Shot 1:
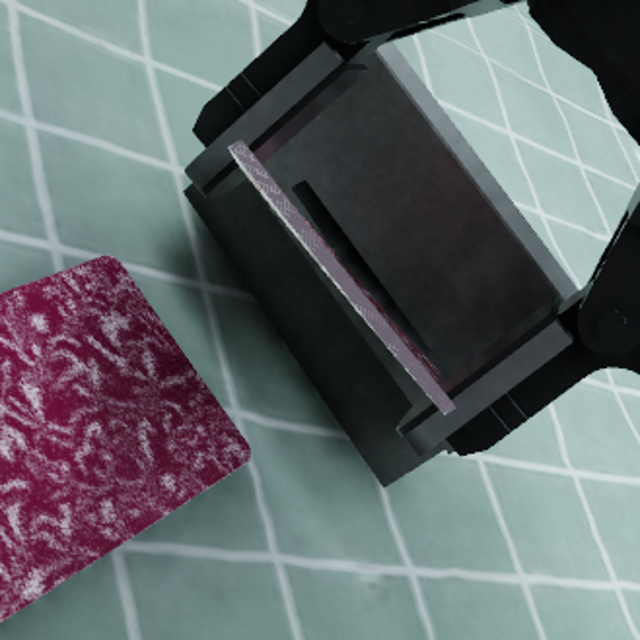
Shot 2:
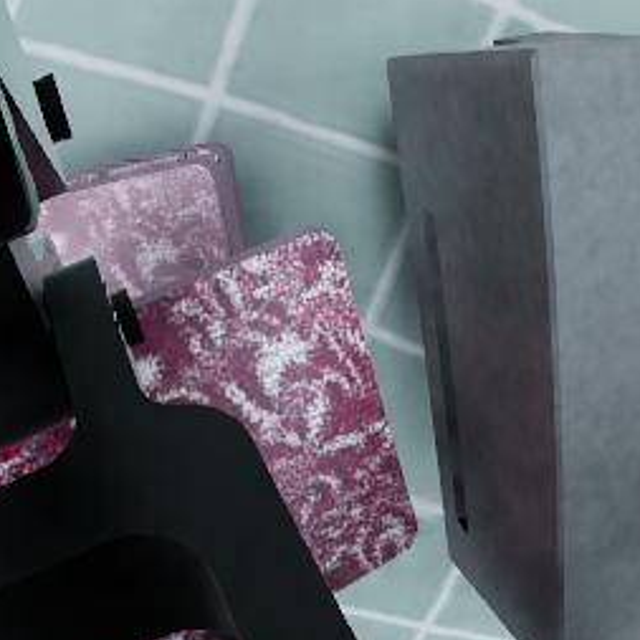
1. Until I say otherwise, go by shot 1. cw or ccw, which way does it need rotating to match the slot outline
cw
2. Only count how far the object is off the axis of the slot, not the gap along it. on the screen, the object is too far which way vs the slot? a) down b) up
b
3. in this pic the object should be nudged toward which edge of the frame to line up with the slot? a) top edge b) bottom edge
b
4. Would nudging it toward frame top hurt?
Yes
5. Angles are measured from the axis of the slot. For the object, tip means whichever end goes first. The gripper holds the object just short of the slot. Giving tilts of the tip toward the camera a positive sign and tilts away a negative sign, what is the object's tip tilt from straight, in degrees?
-16°
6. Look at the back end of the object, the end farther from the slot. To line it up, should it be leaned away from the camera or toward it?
Away
